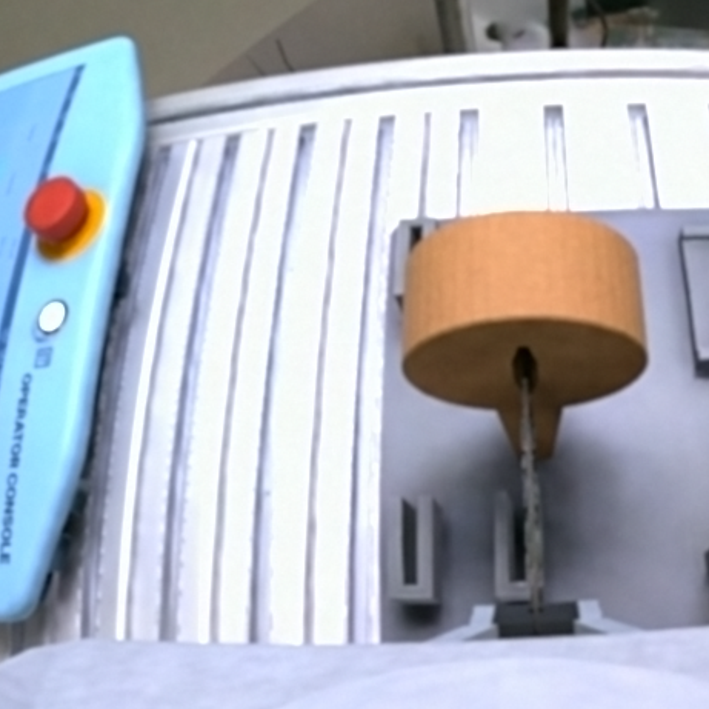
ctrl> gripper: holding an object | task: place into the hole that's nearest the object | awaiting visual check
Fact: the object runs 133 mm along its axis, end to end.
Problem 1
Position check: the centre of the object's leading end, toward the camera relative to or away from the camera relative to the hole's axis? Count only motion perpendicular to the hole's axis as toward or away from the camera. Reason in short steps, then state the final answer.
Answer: Leading end at [526, 398], hole at [525, 371]
Gap along the axis ≈ 1.7 mm
Pushed straight in, it lands at [526, 392]
Its miss has a component of 20.2 px away from the camera
Scale that way ≈ 1.36 px/mm
Offset = 20.2 / 1.36 = 14.9 mm
Final answer: Away
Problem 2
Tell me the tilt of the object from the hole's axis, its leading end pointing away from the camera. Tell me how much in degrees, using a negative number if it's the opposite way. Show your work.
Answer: If it were straight, the object would be seen about 70° from end-on
It's seen about 70° from end-on
Its back end leans 70 - 70 = 0°
Final answer: 0
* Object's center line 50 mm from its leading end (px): [537, 579]
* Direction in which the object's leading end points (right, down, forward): [-0.05, -0.96, 0.29]
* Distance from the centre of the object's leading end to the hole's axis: 14.9 mm
